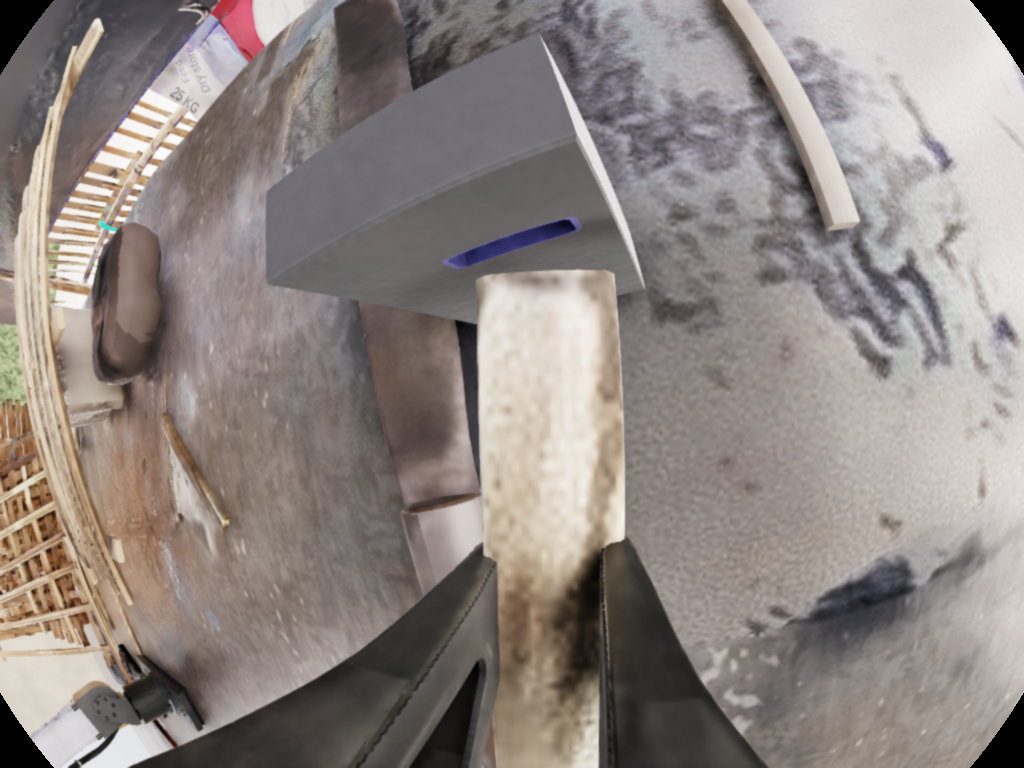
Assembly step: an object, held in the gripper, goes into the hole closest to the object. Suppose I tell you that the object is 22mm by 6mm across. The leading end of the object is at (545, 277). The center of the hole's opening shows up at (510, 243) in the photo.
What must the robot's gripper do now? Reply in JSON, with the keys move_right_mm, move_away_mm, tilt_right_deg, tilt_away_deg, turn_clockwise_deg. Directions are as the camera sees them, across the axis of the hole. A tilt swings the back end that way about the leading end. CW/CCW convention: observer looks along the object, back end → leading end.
{"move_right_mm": -4.6, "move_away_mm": 2.6, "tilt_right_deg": 9, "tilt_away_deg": 3, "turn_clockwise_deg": -18}
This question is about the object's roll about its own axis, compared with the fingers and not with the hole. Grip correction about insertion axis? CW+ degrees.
-7°
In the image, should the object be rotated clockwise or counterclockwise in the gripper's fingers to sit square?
counterclockwise
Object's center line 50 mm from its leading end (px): (554, 584)
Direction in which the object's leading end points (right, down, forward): [-0.03, -1.00, 0.08]
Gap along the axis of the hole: 0.80 cm
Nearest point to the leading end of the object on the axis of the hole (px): (519, 286)
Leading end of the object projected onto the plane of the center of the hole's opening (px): (535, 232)
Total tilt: 10 degrees
